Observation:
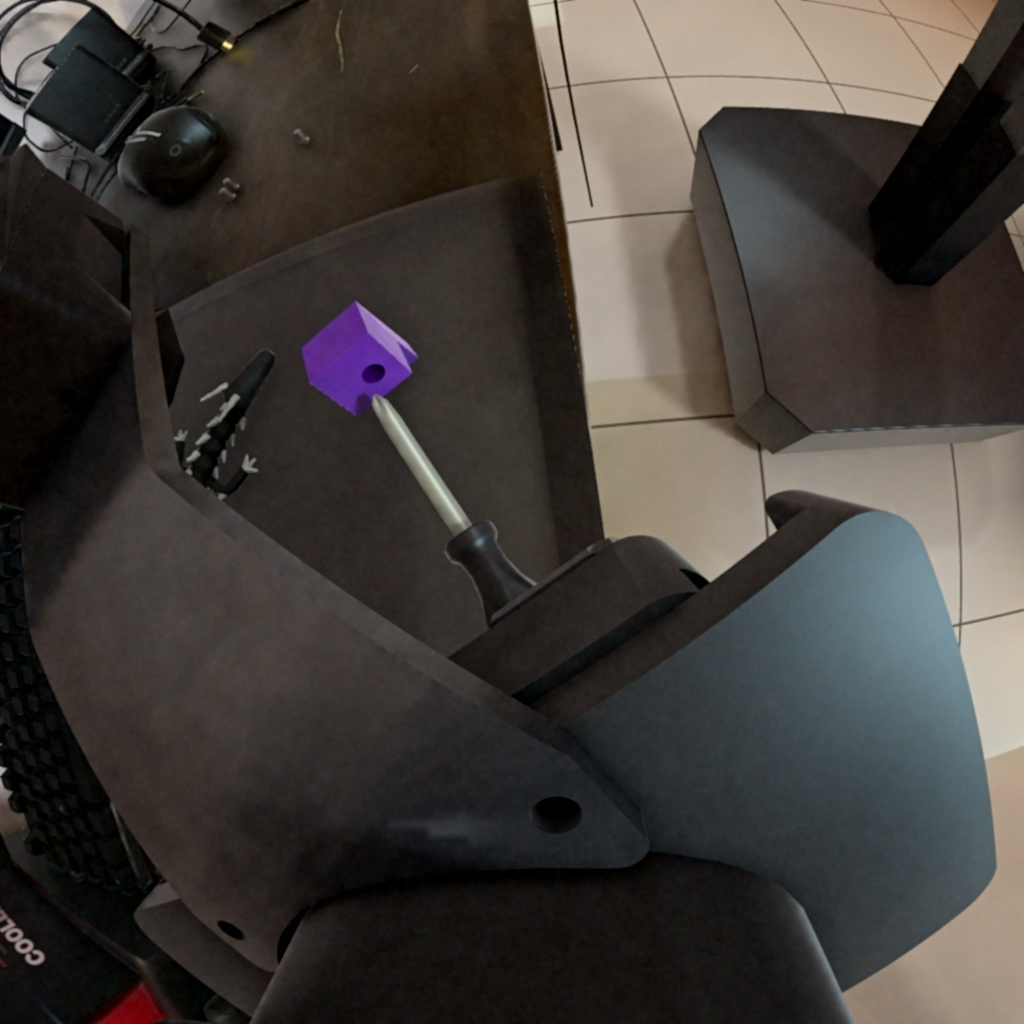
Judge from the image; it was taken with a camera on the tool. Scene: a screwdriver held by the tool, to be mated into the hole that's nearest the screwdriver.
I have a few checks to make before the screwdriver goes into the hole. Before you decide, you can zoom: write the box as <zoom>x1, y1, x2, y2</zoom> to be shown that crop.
<zoom>290, 330, 440, 480</zoom>
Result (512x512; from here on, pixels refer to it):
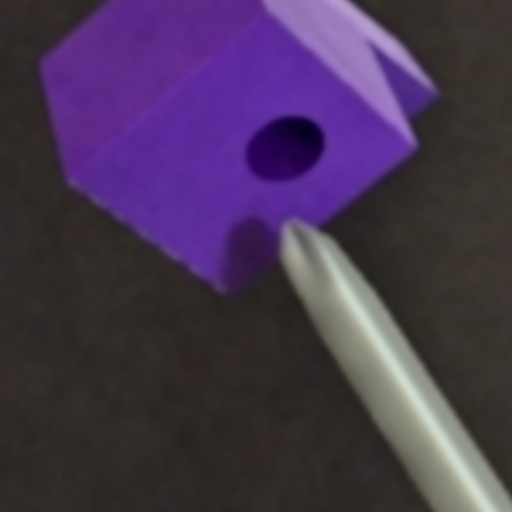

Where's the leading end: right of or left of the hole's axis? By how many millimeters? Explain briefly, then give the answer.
Leading end at (289, 224), hole at (285, 149)
Gap along the axis ≈ 8.7 mm
Pushed straight in, it lands at (267, 165)
Its miss has a component of 21.9 px left
Scale that way ≈ 10.77 px/mm
Offset = 21.9 / 10.77 = 2.0 mm
So: left, 2.0 mm

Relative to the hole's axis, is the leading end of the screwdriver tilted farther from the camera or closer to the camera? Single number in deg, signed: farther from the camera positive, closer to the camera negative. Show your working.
If it were straight, the screwdriver would be seen about 43° from end-on
It's seen about 59° from end-on
Its rear end leans 59 - 43 = 16° farther from the camera, so its leading end points closer to the camera
So: -16

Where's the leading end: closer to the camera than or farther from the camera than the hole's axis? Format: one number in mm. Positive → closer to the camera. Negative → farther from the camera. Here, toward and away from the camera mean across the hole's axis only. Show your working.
Leading end at (289, 224), hole at (285, 149)
Gap along the axis ≈ 8.7 mm
Pushed straight in, it lands at (267, 165)
Its miss has a component of 8.7 px farther from the camera
Scale that way ≈ 8.06 px/mm
Offset = 8.7 / 8.06 = 1.1 mm
So: -1.1

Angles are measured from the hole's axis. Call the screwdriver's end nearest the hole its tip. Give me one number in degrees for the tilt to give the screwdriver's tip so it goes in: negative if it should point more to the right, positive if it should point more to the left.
-10°
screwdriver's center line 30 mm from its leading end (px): (458, 483)
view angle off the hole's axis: 40 degrees
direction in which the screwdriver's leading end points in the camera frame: [-0.56, -0.80, 0.20]
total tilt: 19 degrees
